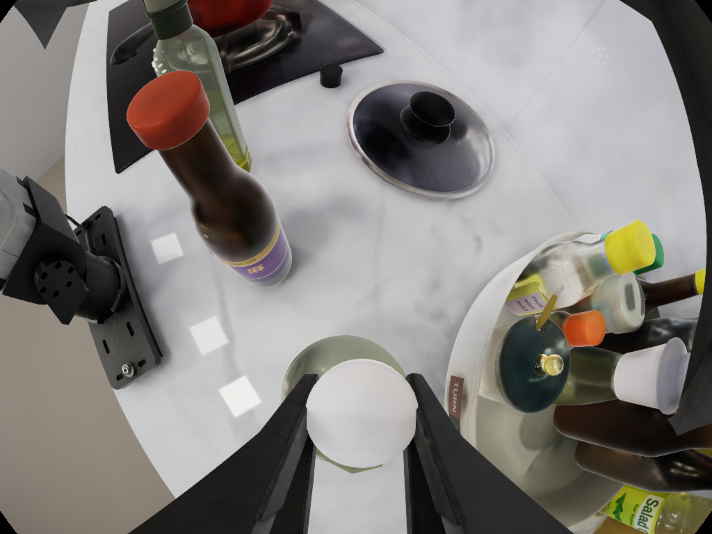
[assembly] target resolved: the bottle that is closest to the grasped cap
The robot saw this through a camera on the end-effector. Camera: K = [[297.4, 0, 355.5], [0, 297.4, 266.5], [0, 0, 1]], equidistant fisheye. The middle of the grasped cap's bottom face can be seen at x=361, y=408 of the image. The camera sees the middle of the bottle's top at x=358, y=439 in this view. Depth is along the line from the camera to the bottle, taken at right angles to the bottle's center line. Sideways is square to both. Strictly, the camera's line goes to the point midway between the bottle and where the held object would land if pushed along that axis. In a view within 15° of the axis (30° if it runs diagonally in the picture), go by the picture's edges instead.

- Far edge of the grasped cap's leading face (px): x=380, y=451
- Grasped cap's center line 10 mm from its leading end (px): x=362, y=416
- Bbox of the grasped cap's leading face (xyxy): [311, 358, 412, 454]
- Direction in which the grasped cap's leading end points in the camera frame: [0.01, 0.24, 0.97]
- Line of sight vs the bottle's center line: 20 deg
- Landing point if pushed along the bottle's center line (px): x=360, y=405
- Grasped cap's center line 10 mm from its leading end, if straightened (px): x=366, y=416
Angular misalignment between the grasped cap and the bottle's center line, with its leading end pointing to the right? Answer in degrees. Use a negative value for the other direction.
6
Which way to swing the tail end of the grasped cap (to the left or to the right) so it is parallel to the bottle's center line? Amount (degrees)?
6 deg right
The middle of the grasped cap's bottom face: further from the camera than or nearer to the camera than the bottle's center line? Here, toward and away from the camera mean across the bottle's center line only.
Nearer
